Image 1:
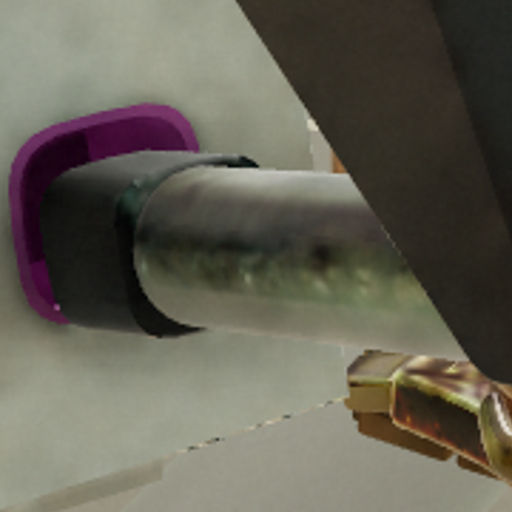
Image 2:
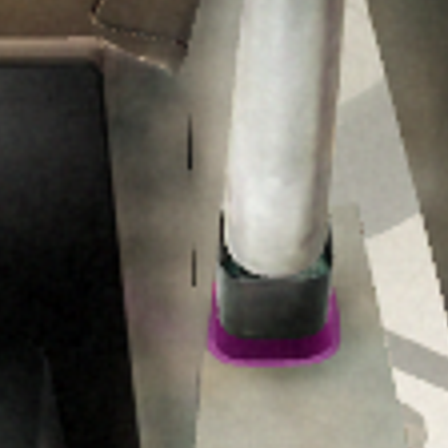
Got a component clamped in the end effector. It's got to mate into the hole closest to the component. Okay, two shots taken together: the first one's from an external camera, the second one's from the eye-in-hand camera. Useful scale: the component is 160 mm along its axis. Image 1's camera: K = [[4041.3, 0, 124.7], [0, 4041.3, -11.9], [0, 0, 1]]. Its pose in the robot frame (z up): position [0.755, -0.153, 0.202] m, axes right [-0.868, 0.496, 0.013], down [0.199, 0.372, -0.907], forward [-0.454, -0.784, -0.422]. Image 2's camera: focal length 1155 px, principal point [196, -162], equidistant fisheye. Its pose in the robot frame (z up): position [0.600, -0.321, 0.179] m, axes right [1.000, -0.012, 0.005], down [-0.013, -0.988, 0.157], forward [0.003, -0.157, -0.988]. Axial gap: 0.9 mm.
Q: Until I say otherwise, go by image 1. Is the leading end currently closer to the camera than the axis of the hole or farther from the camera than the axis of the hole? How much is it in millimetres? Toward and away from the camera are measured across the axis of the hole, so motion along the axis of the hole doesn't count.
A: Farther, 0.8 mm

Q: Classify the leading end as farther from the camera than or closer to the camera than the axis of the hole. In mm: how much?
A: Farther, 0.8 mm

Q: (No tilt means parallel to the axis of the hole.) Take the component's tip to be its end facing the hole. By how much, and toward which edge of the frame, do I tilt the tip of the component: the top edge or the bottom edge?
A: 6° toward the top edge

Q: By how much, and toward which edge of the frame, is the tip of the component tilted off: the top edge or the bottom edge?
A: 6° toward the bottom edge

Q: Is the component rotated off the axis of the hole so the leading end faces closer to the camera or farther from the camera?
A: Farther

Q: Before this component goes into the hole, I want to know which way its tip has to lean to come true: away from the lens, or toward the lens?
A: Toward the lens

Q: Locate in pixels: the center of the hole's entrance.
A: [110, 213]

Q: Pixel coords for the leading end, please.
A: [117, 238]

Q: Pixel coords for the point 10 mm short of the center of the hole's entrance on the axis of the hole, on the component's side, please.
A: [170, 231]

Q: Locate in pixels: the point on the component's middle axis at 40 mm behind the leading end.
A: [373, 262]

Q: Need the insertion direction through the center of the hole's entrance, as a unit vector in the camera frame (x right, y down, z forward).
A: [-0.48, -0.10, 0.87]

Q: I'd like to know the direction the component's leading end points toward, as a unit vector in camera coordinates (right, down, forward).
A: [-0.47, 0.01, 0.88]

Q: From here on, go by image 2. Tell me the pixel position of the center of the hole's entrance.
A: [272, 317]

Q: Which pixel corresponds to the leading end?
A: [272, 302]

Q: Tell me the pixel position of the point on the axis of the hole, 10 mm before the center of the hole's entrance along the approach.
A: [274, 267]

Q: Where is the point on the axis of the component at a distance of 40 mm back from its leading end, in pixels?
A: [281, 92]

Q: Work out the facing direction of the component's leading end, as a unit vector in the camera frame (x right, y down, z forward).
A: [0.02, 0.85, 0.53]

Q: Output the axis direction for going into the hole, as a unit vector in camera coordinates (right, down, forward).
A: [0.01, 0.90, 0.43]

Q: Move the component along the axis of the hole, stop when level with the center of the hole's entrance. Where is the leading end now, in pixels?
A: [272, 306]

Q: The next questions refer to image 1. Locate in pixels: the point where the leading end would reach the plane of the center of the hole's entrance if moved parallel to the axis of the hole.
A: [112, 236]
